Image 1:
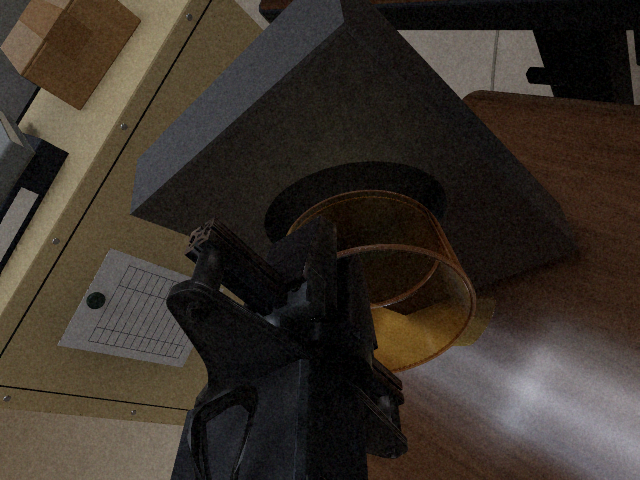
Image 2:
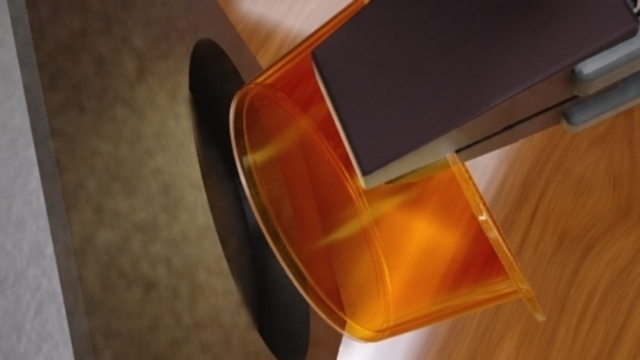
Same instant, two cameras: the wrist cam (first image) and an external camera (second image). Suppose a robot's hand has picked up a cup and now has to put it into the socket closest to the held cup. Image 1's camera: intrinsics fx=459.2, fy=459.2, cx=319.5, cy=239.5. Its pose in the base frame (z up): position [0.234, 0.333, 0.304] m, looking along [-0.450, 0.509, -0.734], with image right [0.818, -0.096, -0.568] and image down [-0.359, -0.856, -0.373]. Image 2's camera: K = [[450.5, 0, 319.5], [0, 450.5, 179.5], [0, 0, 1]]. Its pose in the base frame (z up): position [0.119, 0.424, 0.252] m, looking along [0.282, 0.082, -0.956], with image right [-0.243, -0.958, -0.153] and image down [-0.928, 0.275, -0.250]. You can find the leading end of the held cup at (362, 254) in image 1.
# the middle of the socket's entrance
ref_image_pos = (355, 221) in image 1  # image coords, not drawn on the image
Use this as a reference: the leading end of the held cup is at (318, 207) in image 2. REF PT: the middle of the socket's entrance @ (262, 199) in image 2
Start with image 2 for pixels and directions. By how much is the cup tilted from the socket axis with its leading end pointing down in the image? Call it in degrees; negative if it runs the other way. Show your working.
Leading end at (318, 207)
10 mm back along its center line: (348, 191)
If it were straight, that would be at (352, 197)
The difference has a component of 7.3 px up in the image
At about 3.58 px/mm, that's 7.3 / 3.58 = 2.0 mm
Its back end leans asin(2.0 / 10) = 12° that way, so its leading end points down in the image
Answer: +12
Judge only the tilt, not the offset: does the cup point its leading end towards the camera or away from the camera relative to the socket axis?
away
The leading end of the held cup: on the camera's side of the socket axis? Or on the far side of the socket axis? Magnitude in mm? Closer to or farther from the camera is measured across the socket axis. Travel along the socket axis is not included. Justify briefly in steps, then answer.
Image 2: leading end at (318, 207), socket at (262, 199)
Image 1: leading end at (362, 254), socket at (355, 221)
Let g be the gap along the axis, d the offset away from image 2's camera, and s the offset downward in image 2
s ≈ 6.4 mm
In image 2 it looks 14.4 mm out along the axis: 0.98 g + 0.21 d - 0.01 s = 14.4
In image 1 it looks 0.6 mm across the axis (right is positive): 0.65 d - 0.76 s = 0.6
Solving: g = 13.0 mm, d = 8.4 mm
Answer: far side, 8.4 mm
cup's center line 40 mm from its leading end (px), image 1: (373, 320)
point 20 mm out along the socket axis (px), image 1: (361, 257)
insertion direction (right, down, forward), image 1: [-0.10, -0.86, 0.51]
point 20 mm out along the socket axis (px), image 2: (334, 178)
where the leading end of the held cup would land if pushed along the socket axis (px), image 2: (274, 219)
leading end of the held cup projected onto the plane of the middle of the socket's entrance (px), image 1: (358, 232)
